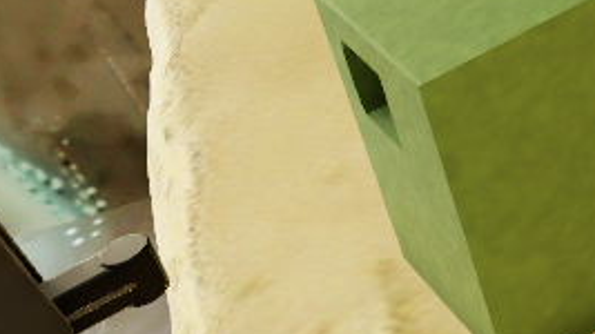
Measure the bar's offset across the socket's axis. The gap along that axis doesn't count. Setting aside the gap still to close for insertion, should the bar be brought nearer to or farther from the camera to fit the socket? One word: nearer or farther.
nearer
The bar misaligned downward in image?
Yes
